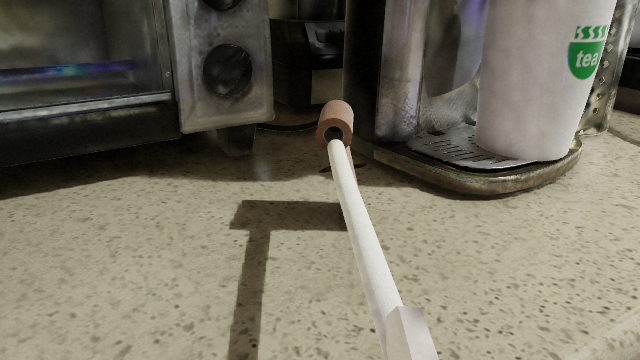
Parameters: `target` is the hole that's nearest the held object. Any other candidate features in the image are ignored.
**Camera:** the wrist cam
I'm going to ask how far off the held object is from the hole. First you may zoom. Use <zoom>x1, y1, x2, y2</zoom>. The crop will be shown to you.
<zoom>280, 80, 380, 180</zoom>
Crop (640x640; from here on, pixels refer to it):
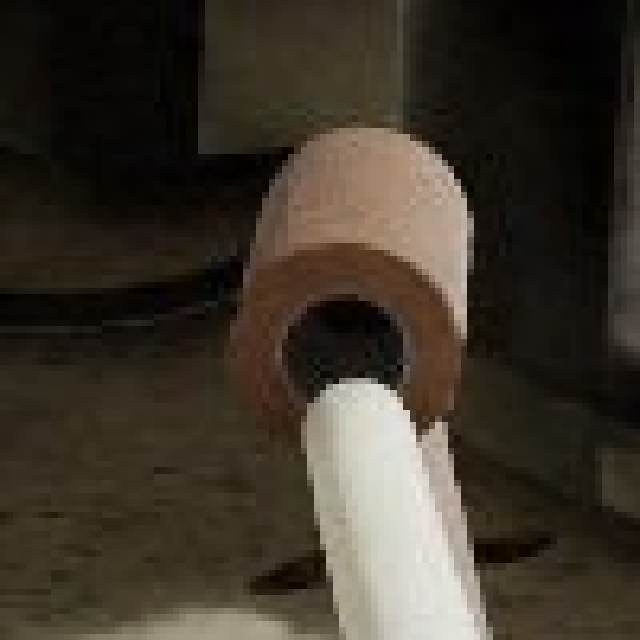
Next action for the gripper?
Tilt the held object's rear end 6 degrees to the left and 2 degrees away from the viewer, pivoting on its leading end. Move the held object 2.1 mm to the left and 6.5 mm toward the viewer. Then guide it straight in.
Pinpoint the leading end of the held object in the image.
[356, 425]
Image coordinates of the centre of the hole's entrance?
[344, 355]
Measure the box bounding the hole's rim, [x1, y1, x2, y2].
[282, 296, 406, 413]
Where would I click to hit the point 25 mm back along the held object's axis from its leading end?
[372, 518]
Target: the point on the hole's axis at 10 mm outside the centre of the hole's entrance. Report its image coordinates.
[338, 391]
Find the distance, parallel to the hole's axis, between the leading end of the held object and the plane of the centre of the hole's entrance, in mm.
0.3 mm
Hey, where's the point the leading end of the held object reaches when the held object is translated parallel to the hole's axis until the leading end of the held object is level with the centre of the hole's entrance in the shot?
[356, 424]
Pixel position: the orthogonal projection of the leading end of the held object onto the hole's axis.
[344, 356]
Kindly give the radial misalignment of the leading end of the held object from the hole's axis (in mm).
6.8 mm
